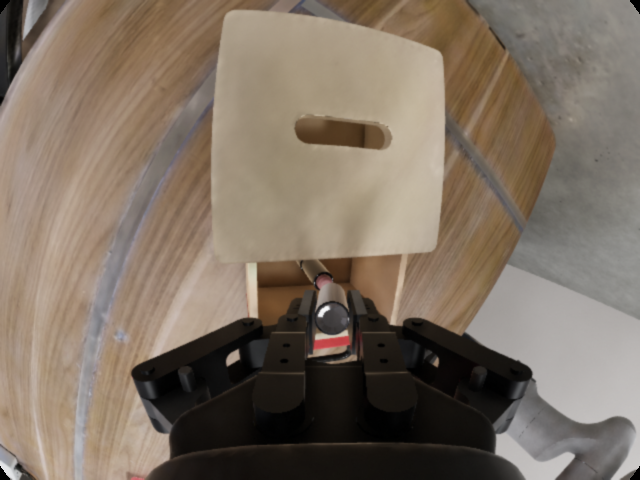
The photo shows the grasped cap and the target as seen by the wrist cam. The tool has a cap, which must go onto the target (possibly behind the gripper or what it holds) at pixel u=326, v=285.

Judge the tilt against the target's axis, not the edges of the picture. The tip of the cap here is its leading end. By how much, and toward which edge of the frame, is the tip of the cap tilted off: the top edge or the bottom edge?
14° toward the bottom edge
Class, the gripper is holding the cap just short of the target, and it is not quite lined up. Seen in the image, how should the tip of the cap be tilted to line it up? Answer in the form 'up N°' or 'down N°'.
up 14°
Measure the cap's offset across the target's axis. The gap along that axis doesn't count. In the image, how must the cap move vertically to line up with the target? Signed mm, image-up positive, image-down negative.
+2.9 mm
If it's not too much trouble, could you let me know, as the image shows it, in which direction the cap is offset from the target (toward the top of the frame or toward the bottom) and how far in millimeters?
Toward the bottom of the frame, 2.9 mm
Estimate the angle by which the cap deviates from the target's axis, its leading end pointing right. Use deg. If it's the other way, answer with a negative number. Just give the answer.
18
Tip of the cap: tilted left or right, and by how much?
Right by 18°
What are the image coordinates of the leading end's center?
(331, 295)
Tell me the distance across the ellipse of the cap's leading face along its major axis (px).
26
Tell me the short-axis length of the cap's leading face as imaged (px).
25
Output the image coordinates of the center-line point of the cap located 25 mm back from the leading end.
(331, 304)
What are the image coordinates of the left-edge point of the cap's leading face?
(318, 296)
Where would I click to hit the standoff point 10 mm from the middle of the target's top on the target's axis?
(330, 290)
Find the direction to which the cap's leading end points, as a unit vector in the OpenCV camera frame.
[0.04, 0.00, 1.00]
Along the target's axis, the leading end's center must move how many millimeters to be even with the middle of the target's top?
12.5 mm
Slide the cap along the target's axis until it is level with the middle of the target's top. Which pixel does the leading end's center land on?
(326, 288)
